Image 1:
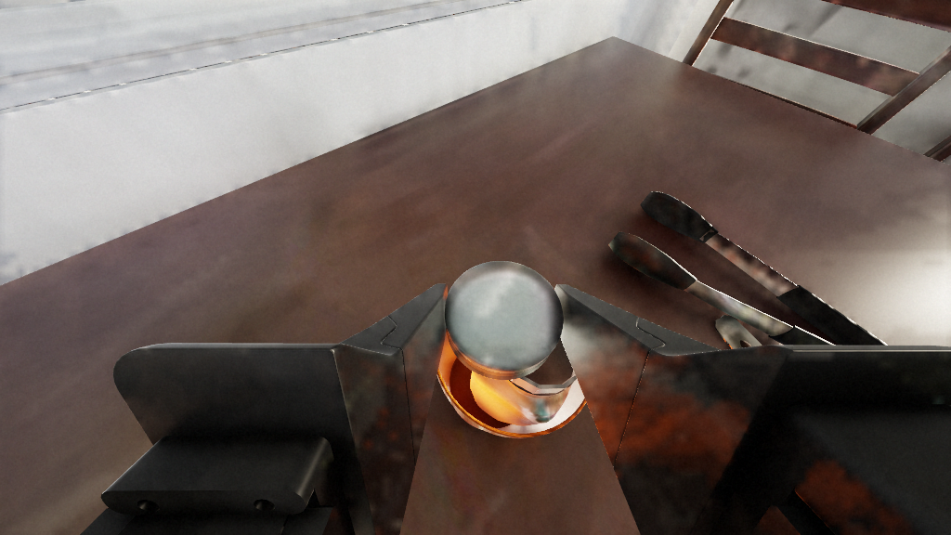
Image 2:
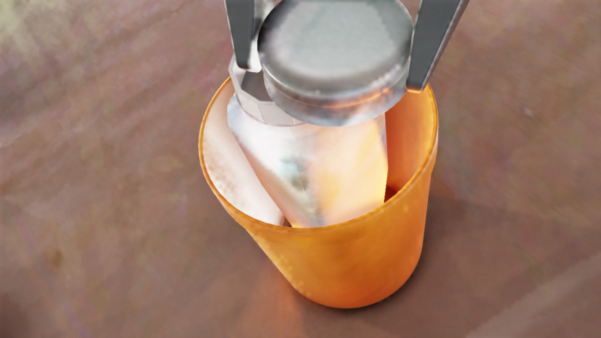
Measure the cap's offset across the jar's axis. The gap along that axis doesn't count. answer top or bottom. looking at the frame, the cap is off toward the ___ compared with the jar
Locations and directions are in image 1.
top
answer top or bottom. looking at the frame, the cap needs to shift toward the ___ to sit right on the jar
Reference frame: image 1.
bottom
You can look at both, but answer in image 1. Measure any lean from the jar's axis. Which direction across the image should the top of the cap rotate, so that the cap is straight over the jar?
Right
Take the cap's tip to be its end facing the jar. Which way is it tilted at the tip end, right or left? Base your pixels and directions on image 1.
right
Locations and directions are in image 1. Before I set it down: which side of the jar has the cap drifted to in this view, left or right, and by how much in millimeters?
Left, 18 millimeters
